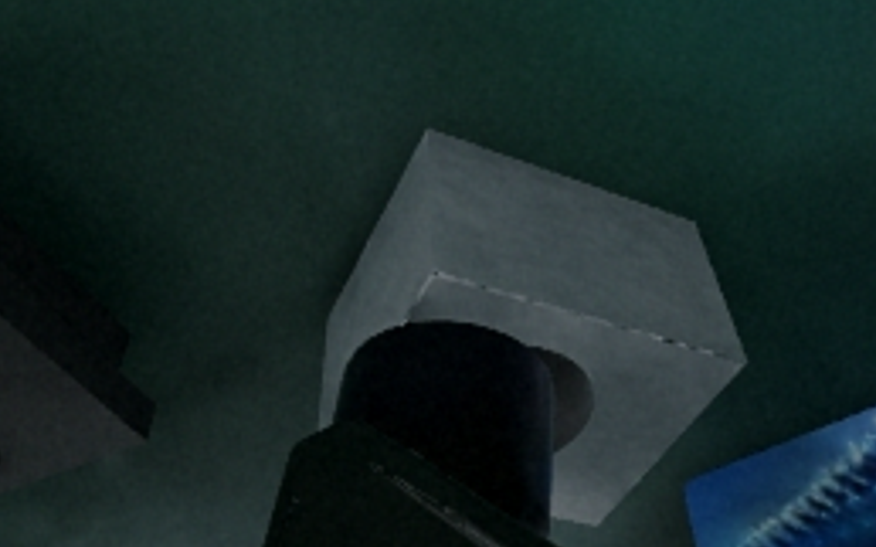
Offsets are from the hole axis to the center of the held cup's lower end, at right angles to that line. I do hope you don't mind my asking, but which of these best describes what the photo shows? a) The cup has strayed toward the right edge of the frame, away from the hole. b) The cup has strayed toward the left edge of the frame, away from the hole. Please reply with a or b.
b

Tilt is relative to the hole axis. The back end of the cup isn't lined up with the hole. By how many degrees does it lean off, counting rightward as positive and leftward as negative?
-9°

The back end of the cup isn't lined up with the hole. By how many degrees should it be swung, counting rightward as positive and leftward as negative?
+9°

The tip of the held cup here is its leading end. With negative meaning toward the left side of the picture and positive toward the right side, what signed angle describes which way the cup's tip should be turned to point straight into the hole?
-9°

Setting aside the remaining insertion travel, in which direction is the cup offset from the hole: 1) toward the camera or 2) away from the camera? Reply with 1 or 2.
1

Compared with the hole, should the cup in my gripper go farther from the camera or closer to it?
It should go farther from the camera.

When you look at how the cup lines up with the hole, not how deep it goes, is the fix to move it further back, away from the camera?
Yes

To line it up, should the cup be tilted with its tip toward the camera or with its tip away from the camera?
Tilt it 5° with its tip away from the camera.

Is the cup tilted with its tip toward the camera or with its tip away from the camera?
It's tilted 5° with its tip toward the camera.

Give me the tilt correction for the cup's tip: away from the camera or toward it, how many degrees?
Away from the camera, 5°
